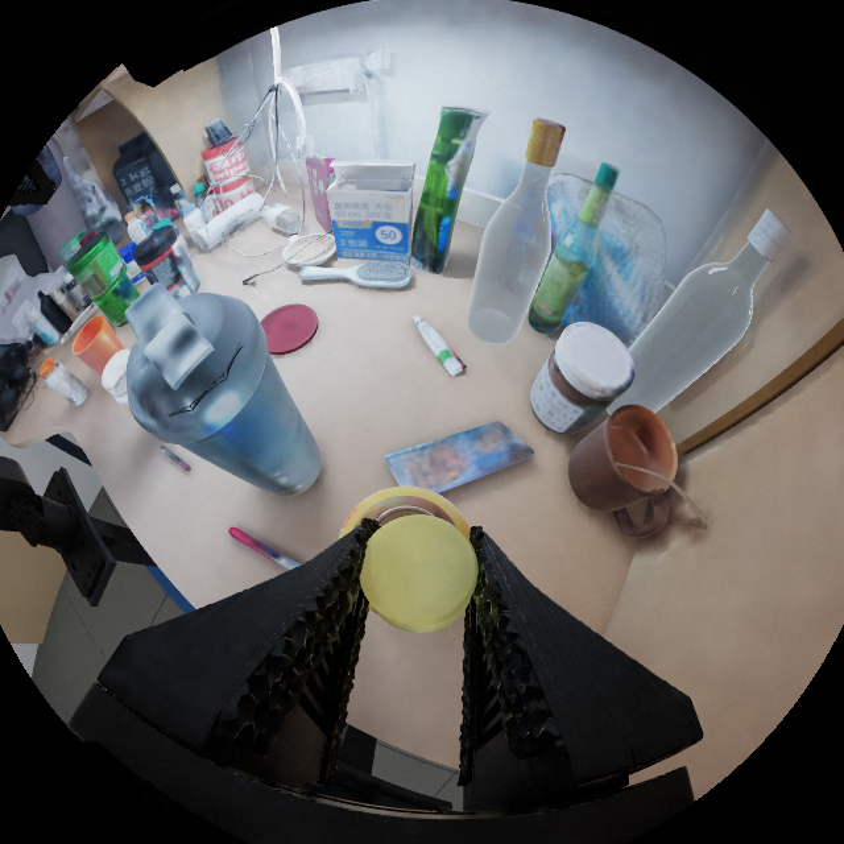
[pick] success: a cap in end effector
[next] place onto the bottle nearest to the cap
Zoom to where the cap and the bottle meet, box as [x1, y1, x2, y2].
[280, 470, 500, 690]
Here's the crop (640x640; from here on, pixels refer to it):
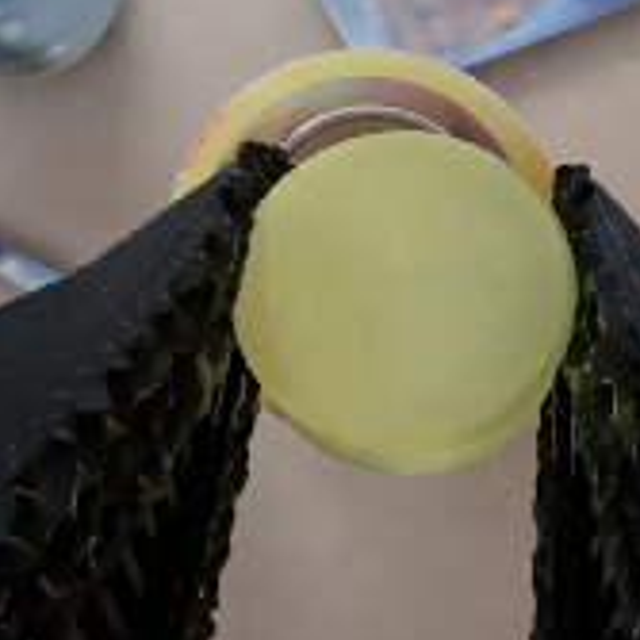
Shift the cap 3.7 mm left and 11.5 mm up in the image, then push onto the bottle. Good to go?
No. Swing the cap's top 4.5 degrees right and 16.5 degrees down in the image, pivoting on its bottom. Then make that move, and slide it straight on.
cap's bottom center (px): [408, 327]
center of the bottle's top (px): [371, 220]
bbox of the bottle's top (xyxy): [256, 109, 486, 333]
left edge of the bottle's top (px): [255, 216]
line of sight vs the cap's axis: 13.9 degrees
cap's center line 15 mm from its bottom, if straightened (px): [417, 335]
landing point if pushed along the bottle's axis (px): [405, 324]
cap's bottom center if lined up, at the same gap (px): [372, 216]
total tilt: 17.1 degrees
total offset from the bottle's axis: 12.1 mm
